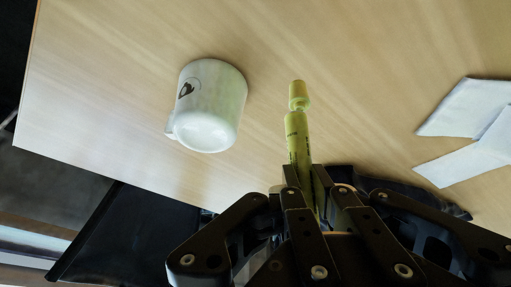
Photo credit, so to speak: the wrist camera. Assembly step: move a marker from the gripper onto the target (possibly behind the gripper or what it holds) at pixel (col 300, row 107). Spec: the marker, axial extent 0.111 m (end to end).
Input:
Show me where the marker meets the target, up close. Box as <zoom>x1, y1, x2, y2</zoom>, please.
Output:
<zoom>250, 70, 350, 170</zoom>
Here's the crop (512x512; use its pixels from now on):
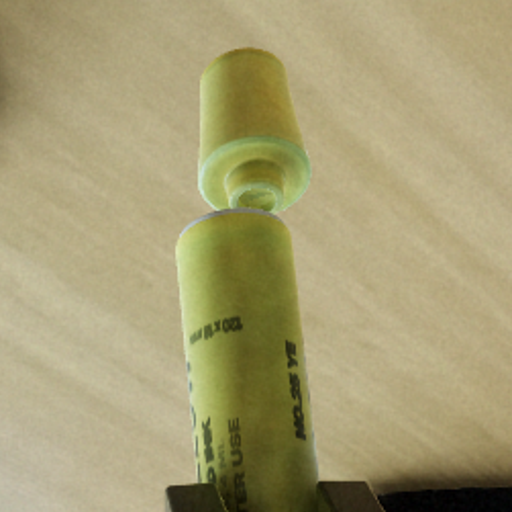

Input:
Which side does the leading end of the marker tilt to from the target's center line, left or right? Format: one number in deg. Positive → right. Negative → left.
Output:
0

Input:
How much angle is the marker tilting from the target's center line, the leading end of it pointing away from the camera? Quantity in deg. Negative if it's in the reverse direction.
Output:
-11

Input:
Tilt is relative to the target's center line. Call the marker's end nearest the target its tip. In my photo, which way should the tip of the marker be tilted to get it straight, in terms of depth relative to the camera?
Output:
Away from the camera

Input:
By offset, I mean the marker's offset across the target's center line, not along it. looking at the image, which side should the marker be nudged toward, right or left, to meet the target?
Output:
right

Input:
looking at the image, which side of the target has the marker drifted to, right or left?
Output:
left
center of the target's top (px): [256, 194]
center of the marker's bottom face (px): [232, 236]
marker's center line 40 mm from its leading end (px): [256, 471]
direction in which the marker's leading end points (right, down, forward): [-0.01, -0.90, 0.44]
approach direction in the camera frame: [0.03, -0.80, 0.60]
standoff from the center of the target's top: 9.1 mm
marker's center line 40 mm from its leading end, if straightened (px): [253, 446]
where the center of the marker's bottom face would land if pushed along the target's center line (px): [228, 196]
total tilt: 11°
